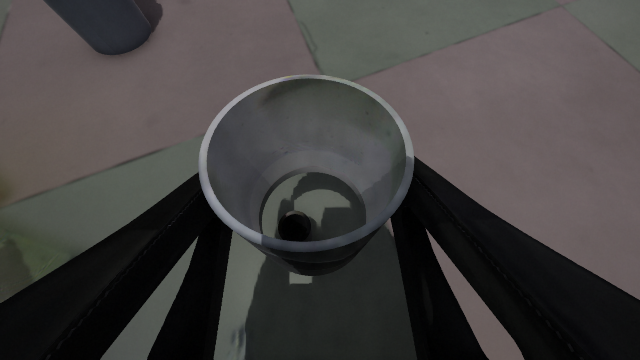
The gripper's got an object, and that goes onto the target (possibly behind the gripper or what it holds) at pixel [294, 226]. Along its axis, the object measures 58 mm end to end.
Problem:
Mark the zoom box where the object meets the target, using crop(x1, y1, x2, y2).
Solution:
crop(250, 150, 420, 320)
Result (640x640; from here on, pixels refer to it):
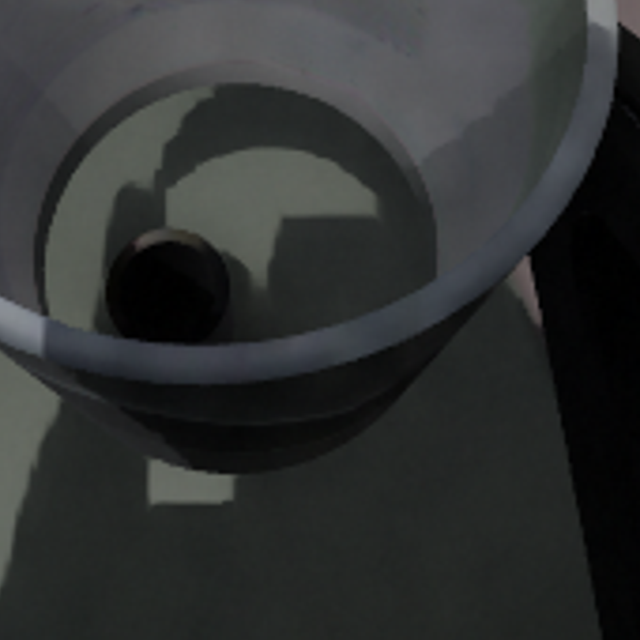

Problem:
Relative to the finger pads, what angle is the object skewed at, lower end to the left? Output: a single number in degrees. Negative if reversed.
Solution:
0

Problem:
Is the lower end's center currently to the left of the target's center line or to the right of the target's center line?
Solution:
right

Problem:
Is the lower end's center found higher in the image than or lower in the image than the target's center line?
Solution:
higher

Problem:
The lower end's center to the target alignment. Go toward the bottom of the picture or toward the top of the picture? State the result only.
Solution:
down

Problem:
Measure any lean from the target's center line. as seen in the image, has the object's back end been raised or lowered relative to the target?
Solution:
it's been raised.

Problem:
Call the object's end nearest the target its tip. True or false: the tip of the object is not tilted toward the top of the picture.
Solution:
True
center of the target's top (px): (167, 288)
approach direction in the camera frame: [-0.01, 0.37, 0.93]
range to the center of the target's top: 12.2 cm
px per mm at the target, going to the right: 6.9

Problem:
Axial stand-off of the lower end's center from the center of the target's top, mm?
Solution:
Unclear when looking along the axis: about 10 to 23 mm. A side view would help.
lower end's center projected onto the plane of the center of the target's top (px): (239, 270)
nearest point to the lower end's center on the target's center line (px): (156, 269)
